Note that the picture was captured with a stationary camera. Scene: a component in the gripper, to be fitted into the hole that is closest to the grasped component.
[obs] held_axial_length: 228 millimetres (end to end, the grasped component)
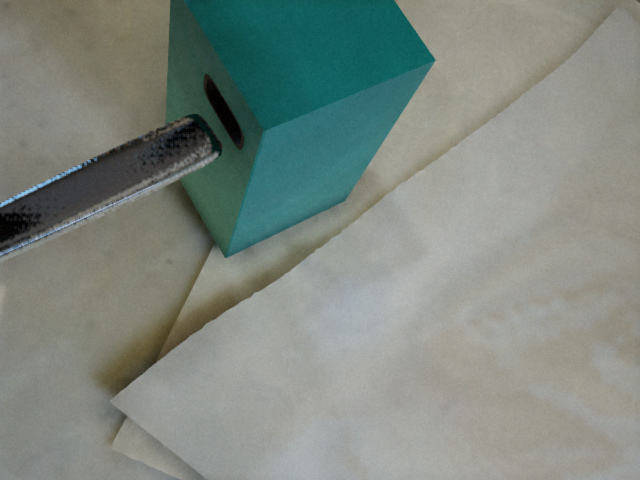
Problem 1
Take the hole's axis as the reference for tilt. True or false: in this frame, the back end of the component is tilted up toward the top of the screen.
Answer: False
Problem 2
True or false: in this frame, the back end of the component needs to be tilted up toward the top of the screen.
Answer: True
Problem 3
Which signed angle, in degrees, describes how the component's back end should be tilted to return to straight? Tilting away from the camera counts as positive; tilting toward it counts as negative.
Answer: +3.1°
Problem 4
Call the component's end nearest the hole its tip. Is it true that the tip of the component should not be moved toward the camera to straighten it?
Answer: No
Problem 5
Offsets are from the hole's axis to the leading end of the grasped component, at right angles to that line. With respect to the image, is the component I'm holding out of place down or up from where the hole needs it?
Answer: down
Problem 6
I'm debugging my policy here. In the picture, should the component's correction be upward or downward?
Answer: Upward
